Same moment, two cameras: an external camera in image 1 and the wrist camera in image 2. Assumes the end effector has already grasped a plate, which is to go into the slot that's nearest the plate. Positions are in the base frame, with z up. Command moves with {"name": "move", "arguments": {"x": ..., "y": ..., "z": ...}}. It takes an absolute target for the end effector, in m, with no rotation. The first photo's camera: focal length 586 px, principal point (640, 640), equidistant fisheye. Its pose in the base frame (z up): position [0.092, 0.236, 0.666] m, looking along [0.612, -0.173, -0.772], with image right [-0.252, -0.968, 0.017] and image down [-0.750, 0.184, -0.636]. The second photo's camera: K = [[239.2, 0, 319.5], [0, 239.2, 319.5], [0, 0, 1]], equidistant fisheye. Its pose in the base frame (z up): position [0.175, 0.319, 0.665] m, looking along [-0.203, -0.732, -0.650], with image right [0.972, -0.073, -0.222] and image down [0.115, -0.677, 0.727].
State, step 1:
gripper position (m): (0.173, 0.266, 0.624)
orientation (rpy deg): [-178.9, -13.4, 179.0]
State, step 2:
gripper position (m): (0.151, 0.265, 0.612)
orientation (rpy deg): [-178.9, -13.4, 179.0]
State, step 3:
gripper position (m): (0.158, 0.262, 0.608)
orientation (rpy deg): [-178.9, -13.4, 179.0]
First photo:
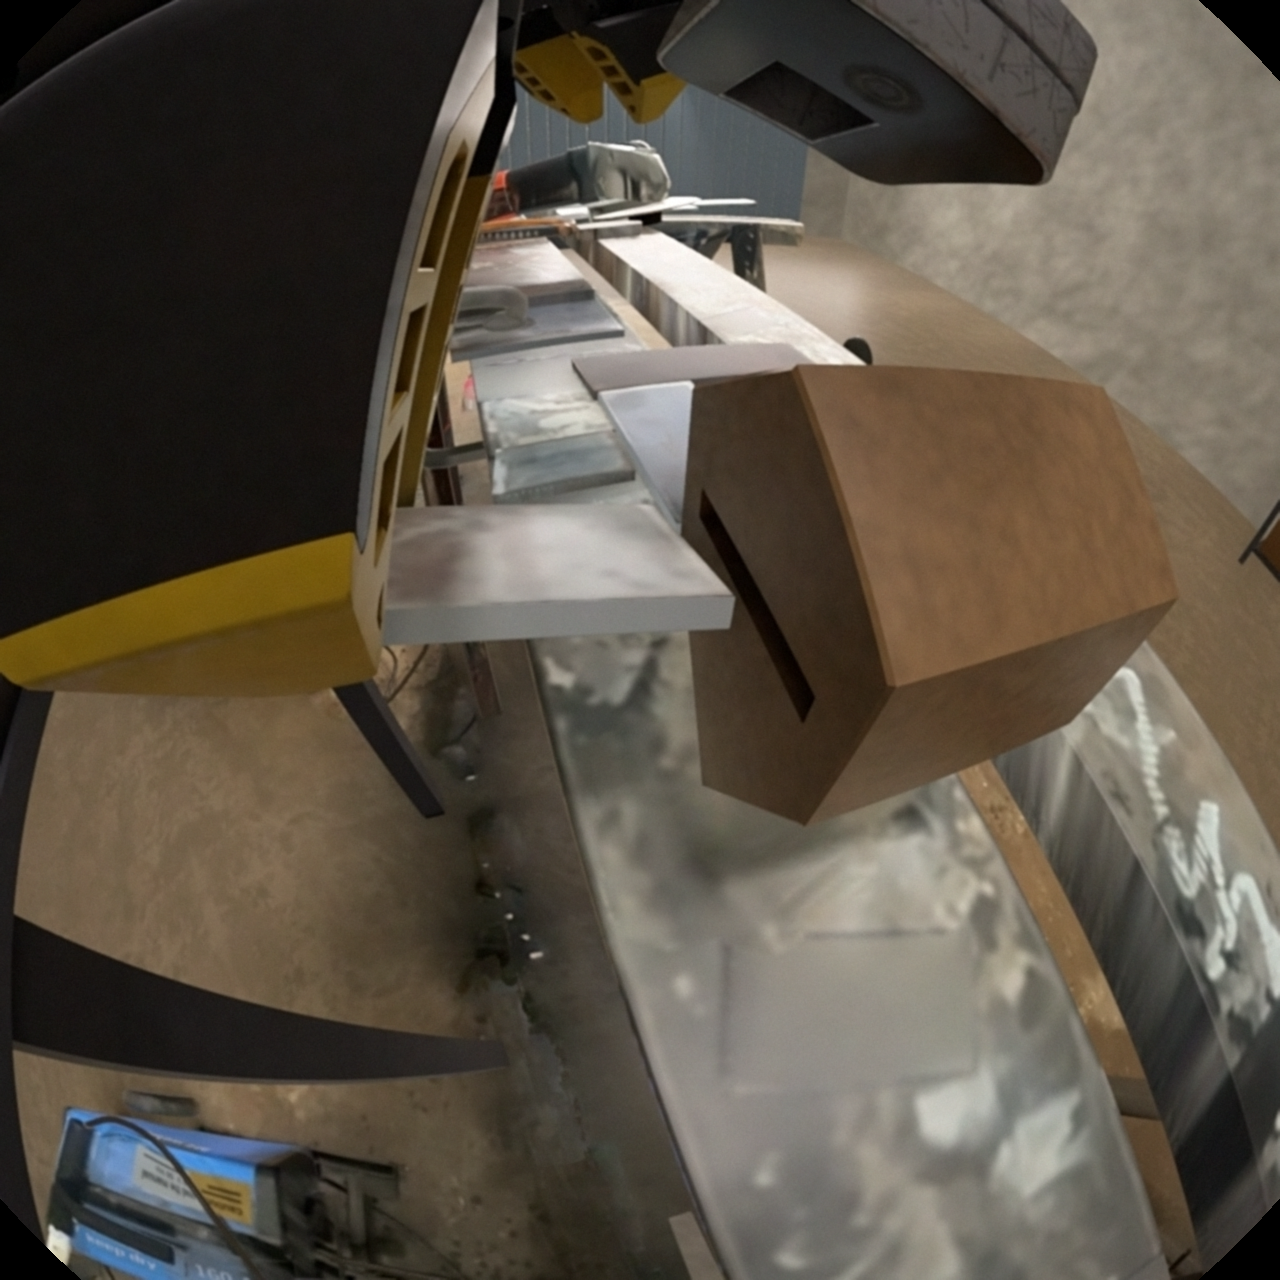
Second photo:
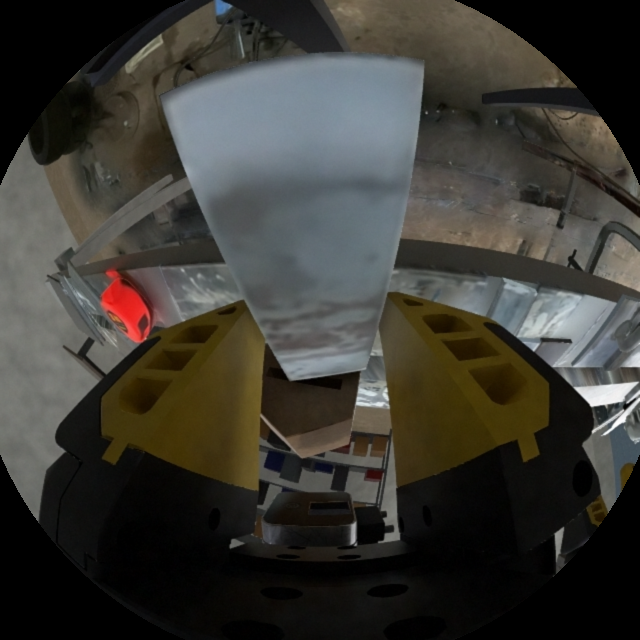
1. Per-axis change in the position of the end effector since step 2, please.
(0.007, -0.003, -0.004)
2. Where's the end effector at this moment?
(0.158, 0.262, 0.608)
